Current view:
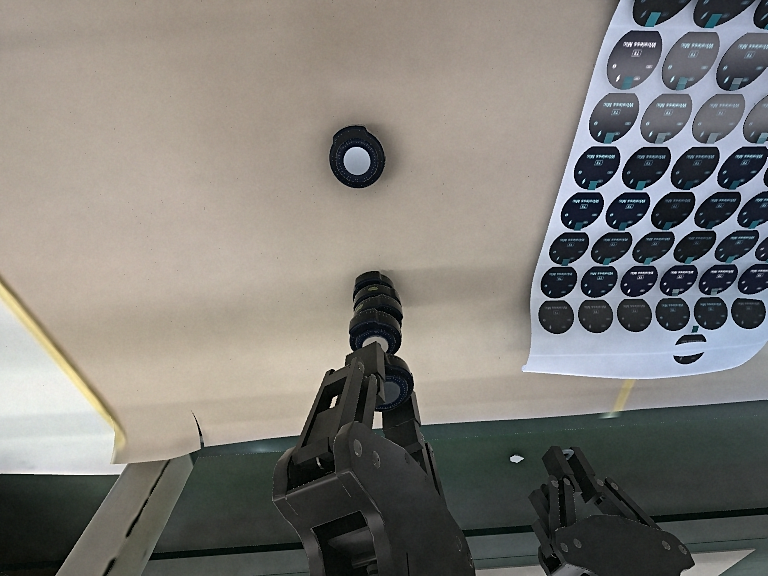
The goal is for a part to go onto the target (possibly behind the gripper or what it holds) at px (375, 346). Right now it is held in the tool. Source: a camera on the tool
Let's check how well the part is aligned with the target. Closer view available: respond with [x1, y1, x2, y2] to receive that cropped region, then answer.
[320, 320, 420, 420]
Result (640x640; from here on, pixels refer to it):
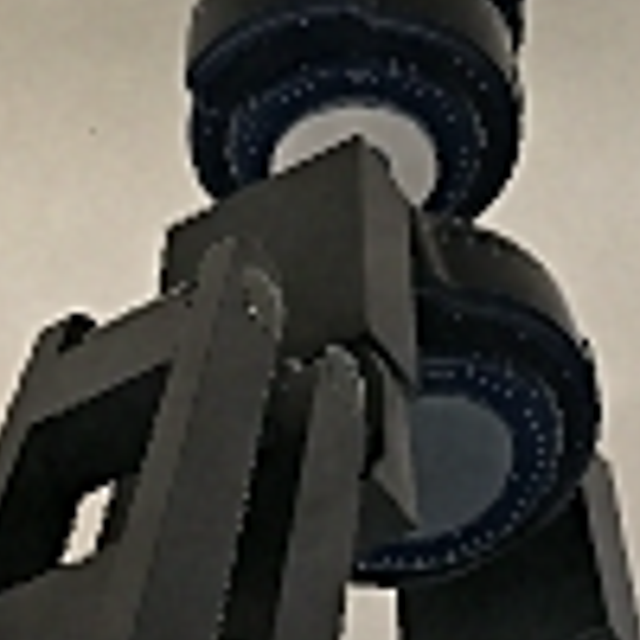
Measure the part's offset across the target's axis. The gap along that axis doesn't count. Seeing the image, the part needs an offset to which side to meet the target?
The left
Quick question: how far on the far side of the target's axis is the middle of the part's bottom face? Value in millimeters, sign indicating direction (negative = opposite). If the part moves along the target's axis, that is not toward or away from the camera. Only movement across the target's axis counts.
6
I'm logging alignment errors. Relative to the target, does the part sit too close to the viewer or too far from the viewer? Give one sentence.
It sits too far from the viewer.
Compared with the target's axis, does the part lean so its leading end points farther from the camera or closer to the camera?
Farther
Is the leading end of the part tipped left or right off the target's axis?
Left
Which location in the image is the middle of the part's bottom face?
(391, 355)
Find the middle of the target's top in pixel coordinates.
(354, 172)
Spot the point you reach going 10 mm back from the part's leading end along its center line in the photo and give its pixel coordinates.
(413, 441)
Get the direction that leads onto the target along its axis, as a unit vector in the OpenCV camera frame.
[-0.04, -0.54, 0.84]
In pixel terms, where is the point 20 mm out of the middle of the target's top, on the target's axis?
(358, 352)
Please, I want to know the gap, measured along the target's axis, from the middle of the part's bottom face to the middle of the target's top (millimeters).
15 mm
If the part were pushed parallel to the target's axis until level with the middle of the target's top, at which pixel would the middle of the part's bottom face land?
(386, 225)
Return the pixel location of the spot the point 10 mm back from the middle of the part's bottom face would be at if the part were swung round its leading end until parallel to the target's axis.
(395, 455)
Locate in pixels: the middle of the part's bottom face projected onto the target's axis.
(357, 302)
